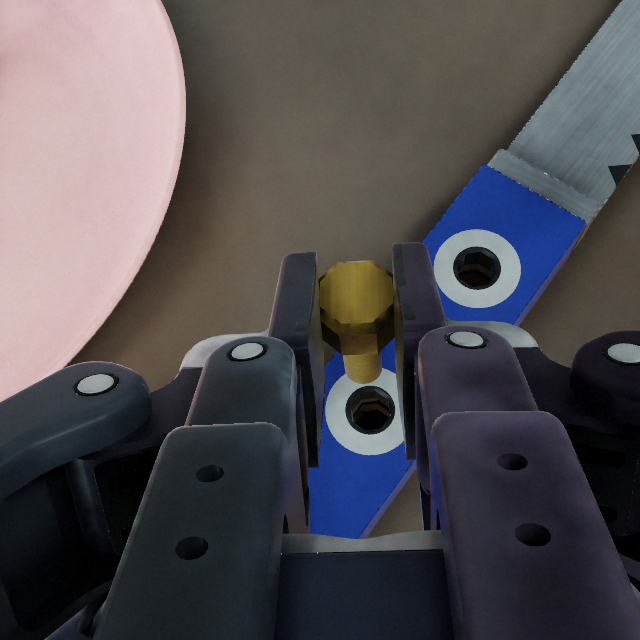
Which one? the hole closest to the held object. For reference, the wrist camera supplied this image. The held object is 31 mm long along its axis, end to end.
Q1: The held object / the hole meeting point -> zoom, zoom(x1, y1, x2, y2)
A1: zoom(250, 260, 460, 470)
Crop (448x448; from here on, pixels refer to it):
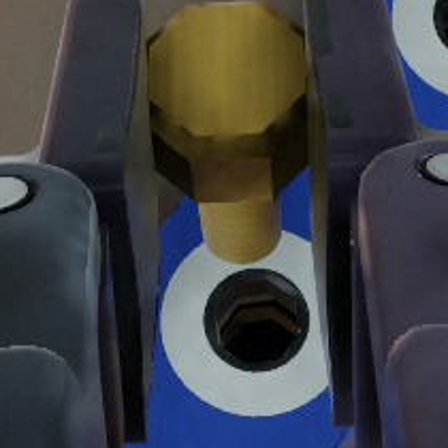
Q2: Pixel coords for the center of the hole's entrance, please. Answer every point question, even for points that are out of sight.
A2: (255, 319)
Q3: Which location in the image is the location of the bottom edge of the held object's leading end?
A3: (243, 271)
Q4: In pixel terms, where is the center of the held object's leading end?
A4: (243, 237)
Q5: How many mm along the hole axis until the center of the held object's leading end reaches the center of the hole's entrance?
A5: Hard to tell when looking along the axis: roughly 9 to 27 mm. A look from the side would settle it.
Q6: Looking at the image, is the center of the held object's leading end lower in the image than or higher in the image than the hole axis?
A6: higher
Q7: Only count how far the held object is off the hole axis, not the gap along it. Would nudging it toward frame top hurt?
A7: Yes
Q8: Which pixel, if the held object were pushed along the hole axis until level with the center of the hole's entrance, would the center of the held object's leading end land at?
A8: (249, 273)
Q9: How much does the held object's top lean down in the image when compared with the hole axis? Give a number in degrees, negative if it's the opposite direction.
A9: -12
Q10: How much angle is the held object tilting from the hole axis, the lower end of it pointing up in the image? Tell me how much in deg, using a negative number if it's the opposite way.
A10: -12
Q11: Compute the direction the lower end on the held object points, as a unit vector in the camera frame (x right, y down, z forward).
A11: [0.10, 0.52, 0.85]
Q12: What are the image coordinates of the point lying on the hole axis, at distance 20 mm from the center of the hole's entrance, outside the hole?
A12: (248, 275)
